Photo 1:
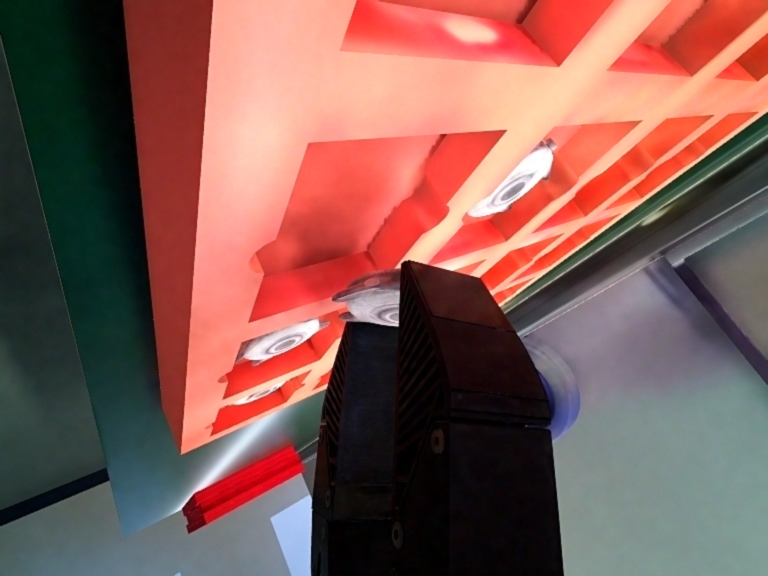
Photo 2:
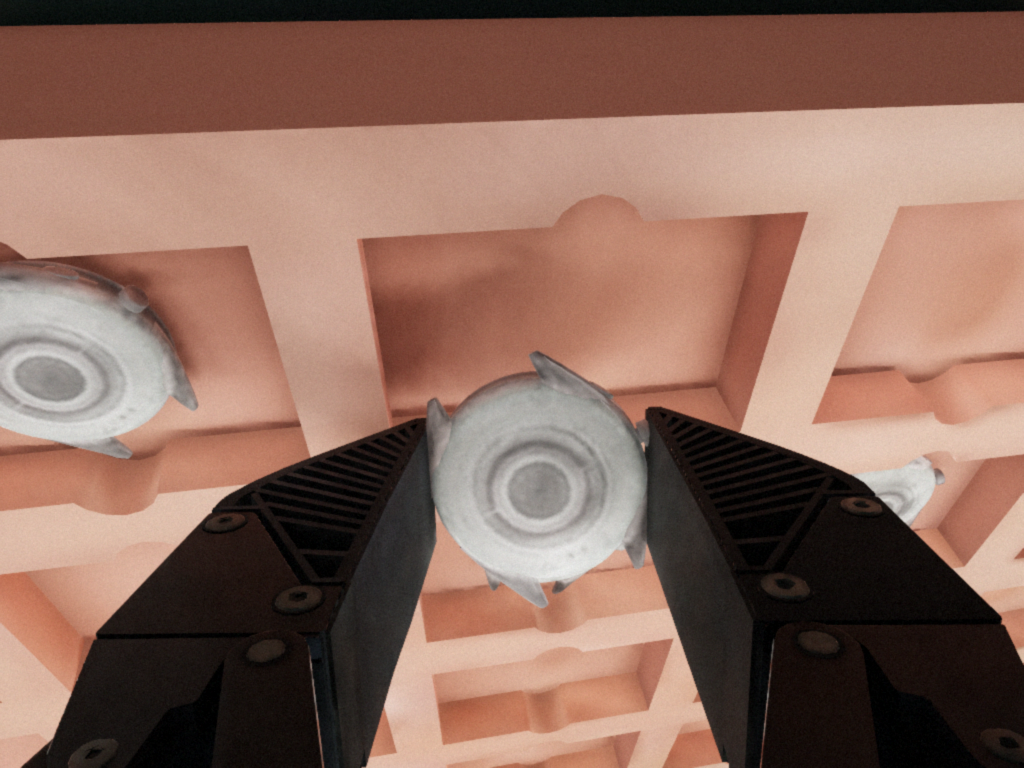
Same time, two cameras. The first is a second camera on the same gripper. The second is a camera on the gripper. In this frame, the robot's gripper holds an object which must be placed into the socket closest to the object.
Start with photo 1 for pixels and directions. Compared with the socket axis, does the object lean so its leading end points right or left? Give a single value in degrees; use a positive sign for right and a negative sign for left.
28
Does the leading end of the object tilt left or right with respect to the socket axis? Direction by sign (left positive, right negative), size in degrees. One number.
-28
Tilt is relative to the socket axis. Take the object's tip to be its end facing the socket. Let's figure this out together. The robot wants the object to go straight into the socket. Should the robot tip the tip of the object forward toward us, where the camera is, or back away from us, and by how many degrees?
Forward toward us, 7 degrees.
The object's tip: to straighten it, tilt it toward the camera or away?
Toward, by 7°.
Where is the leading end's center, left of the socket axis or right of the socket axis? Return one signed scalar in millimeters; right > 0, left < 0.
5.0
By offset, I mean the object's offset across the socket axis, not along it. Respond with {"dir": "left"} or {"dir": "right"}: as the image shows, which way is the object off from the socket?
{"dir": "right"}
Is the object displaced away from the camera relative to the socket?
Yes
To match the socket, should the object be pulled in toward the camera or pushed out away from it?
Pulled in
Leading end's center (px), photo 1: (407, 288)
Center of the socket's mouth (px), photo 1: (361, 237)
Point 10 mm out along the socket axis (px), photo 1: (375, 263)
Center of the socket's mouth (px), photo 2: (582, 351)
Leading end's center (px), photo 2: (538, 468)
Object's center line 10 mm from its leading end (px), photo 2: (538, 490)
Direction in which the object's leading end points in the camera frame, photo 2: [0.02, -0.29, 0.96]
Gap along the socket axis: 16.6 mm
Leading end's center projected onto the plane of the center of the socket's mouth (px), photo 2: (522, 410)
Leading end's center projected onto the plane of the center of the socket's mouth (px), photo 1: (385, 249)
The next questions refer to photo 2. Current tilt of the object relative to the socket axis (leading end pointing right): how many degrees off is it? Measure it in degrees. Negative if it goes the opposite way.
4
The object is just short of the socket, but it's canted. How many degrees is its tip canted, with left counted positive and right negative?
-4°
